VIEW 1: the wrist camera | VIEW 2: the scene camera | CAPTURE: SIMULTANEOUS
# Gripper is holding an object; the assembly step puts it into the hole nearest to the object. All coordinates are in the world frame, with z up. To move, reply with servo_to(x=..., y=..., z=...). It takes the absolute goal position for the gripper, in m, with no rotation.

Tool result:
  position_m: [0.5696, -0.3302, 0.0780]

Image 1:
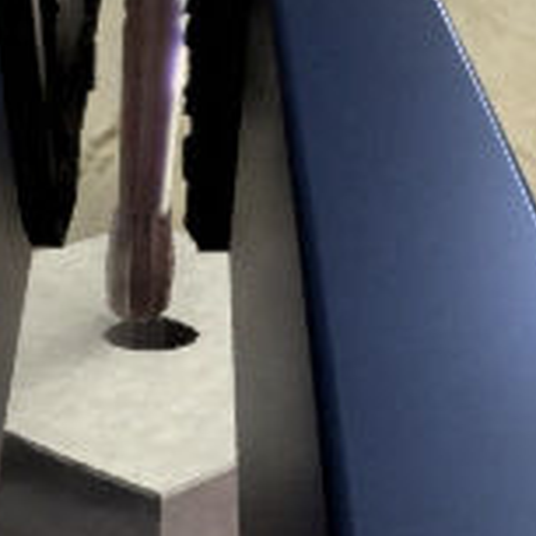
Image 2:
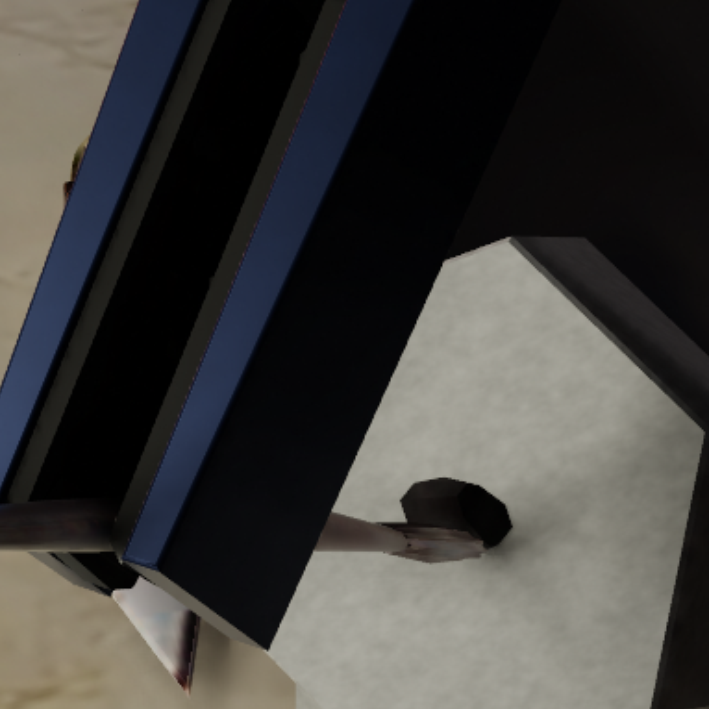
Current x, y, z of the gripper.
[0.5696, -0.3302, 0.0780]
